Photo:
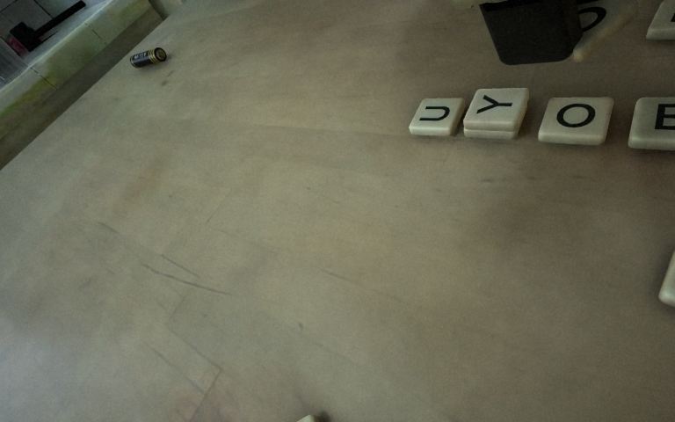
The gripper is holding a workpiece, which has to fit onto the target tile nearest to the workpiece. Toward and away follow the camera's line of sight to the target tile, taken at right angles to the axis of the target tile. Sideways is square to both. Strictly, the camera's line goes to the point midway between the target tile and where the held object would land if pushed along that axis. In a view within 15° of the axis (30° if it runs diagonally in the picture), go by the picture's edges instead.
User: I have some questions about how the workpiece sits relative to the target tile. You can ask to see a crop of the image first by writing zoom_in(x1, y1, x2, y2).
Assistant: zoom_in(455, 0, 675, 220)
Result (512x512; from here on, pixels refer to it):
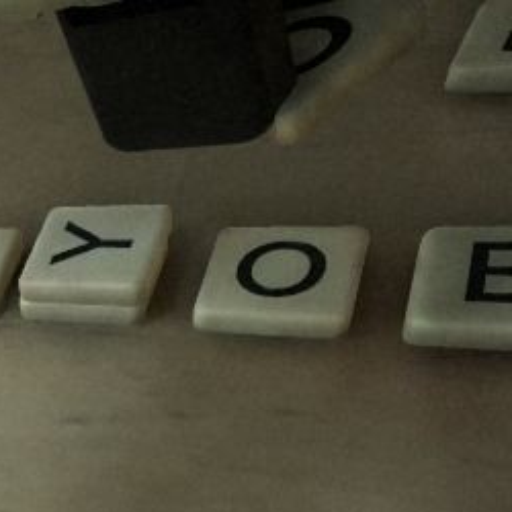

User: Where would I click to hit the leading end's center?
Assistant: (297, 80)

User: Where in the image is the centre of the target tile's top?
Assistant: (280, 267)

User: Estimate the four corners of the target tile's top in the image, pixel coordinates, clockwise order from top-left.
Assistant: (219, 223), (373, 222), (351, 318), (190, 311)

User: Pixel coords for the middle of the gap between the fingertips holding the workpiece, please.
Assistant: (242, 72)

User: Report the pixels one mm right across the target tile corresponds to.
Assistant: 8.3

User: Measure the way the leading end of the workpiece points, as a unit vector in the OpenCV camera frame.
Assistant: [0.62, 0.54, 0.56]

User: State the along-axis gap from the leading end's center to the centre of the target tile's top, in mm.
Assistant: 25.2 mm

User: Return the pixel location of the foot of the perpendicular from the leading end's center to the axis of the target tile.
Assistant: (303, 110)

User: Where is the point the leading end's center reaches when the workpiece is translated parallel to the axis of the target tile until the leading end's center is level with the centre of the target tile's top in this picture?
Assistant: (276, 237)

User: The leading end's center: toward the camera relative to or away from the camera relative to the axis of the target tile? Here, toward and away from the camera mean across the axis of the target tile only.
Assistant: away

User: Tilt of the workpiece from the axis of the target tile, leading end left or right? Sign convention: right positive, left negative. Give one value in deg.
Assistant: 16
